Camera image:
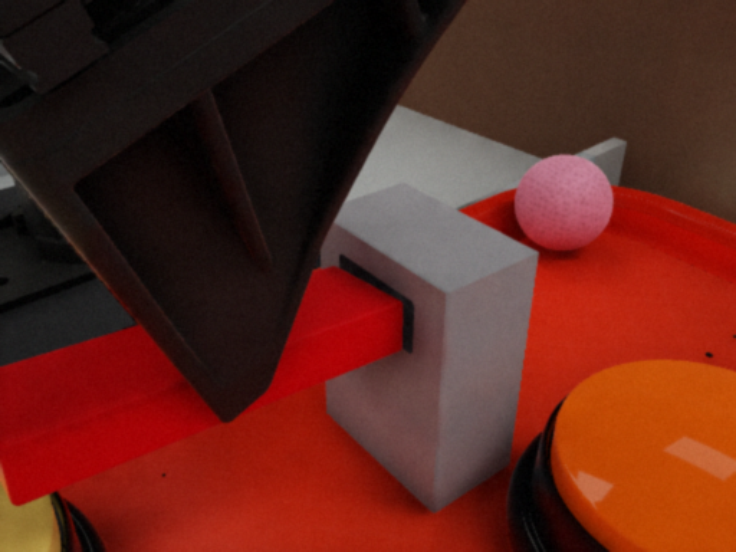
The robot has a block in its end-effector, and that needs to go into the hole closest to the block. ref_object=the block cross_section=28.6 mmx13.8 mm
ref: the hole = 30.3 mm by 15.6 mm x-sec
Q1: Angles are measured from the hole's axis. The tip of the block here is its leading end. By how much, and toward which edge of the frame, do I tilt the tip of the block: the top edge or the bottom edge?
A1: 3° toward the top edge

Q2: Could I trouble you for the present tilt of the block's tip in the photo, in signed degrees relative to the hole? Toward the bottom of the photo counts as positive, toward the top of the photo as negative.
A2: +3°

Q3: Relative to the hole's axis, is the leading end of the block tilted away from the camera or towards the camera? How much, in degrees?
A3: Away, 3°

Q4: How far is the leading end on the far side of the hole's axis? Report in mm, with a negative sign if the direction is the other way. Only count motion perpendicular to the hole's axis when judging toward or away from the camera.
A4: 0.7

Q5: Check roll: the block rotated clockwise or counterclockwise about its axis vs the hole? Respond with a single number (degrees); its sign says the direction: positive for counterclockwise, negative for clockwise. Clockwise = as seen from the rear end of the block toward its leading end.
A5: 6

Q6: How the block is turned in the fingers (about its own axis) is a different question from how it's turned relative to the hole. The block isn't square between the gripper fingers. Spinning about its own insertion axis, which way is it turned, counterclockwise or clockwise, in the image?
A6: counterclockwise

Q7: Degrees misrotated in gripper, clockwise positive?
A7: -7°

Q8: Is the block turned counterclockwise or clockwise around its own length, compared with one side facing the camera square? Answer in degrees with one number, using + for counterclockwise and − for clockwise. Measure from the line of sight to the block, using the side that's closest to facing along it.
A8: -32
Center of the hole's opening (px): (374, 302)
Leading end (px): (368, 305)
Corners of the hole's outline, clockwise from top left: (339, 252), (414, 303), (412, 355), (340, 301)
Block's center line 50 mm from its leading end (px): (185, 370)
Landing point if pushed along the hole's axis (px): (373, 303)
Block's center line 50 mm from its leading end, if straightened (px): (187, 383)
